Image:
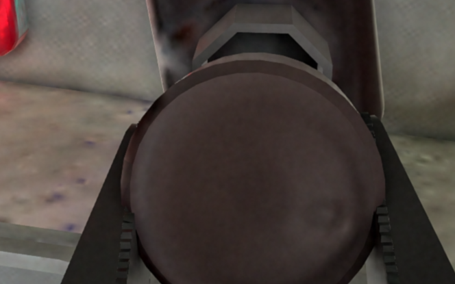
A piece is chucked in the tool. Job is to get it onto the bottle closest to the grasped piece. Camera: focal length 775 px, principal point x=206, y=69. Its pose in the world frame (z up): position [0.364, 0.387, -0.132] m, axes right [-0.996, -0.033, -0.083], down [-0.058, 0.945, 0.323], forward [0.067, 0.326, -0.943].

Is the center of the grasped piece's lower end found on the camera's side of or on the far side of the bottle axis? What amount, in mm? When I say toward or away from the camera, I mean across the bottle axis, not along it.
far side, 0.4 mm
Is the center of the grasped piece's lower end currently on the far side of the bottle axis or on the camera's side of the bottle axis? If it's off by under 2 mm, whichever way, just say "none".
none
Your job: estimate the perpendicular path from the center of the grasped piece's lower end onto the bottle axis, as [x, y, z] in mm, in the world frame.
[-0.2, -0.4, 0.0]
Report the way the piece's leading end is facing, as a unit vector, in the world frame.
[0.00, 0.25, -0.97]
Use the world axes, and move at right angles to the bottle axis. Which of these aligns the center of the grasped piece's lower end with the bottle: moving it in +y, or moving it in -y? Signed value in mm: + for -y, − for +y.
0.4
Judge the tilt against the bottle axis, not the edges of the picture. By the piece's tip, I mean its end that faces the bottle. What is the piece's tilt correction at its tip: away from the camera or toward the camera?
The tip needs 15° toward the camera.
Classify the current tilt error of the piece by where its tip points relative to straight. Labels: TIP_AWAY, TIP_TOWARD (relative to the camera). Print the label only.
TIP_AWAY
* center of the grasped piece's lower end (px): x=255, y=165
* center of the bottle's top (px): x=260, y=90
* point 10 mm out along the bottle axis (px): x=259, y=115
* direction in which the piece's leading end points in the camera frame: [0.08, -0.07, 0.99]
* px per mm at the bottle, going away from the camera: 6.2
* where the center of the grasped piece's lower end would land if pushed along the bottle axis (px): x=259, y=92
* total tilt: 15 deg
